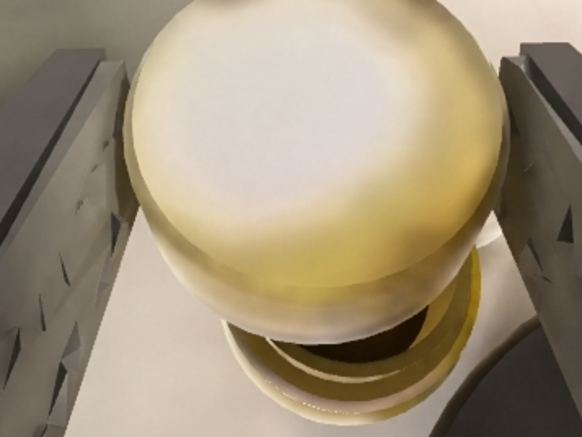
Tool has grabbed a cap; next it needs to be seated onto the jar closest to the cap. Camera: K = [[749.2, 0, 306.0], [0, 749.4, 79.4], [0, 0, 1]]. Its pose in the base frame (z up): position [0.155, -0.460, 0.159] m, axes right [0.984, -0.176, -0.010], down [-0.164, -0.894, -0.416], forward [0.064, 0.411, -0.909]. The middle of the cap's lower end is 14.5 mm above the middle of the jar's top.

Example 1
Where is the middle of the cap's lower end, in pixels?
(314, 175)
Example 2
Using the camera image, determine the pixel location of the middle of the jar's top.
(353, 251)
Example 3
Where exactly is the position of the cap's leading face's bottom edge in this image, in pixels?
(315, 348)
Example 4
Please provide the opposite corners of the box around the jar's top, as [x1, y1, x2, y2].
[237, 140, 472, 376]
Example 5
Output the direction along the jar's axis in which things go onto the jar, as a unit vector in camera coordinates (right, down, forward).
[0.01, 0.42, 0.91]
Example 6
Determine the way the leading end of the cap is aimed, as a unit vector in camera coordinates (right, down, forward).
[-0.01, 0.51, 0.86]
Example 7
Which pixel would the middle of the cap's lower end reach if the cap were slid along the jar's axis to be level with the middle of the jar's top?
(314, 213)
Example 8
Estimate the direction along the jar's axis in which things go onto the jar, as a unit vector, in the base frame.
[0.00, 0.00, -1.00]
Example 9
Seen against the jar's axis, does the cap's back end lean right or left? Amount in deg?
Right, 1.0°
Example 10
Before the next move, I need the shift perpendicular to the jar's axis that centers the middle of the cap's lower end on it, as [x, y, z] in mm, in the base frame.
[3.6, -5.0, 0.0]
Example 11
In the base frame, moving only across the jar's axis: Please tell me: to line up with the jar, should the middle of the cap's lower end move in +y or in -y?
-y
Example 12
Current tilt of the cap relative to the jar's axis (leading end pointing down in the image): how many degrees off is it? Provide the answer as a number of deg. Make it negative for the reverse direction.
5.9
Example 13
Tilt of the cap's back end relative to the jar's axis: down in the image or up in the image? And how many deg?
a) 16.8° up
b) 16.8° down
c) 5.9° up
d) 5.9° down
c
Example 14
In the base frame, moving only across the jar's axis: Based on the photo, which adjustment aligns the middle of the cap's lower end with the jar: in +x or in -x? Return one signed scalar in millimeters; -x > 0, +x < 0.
-3.6
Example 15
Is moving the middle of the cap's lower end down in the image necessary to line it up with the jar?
Yes
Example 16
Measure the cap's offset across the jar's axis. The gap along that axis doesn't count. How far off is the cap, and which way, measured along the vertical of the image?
4.2 mm toward the top
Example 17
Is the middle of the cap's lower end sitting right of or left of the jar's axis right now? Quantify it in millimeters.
Left, 4.4 mm
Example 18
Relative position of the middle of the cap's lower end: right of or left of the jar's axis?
Left
